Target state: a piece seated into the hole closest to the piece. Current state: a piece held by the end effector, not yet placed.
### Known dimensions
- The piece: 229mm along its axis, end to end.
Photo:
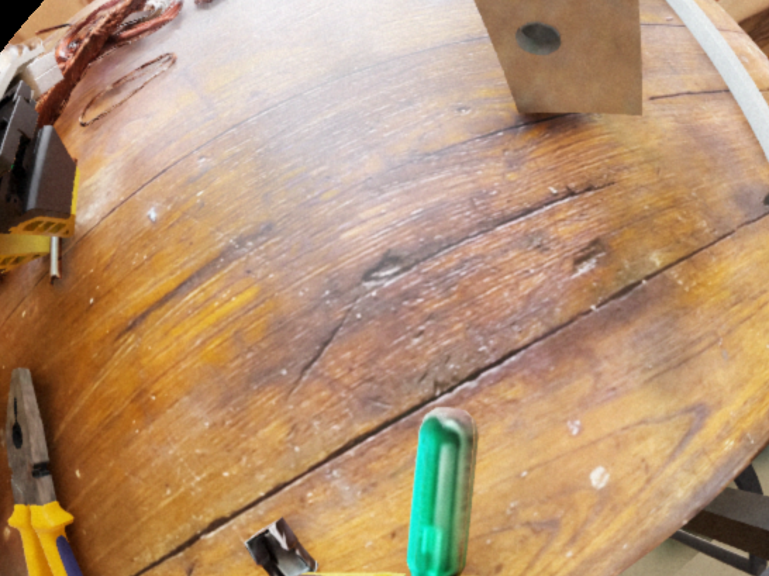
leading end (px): [451, 408]
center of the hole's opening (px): [538, 38]
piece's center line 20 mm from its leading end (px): [444, 472]
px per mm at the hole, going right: 2.2
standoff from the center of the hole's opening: 172.2 mm
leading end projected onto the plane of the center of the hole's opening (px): [528, 44]
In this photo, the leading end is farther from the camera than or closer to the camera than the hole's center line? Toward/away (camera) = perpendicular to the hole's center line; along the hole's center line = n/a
farther
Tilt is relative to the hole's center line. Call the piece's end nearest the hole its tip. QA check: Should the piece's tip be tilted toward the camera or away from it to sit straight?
The tip should be tilted 7° toward the camera.
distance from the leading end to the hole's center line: 6.4 mm
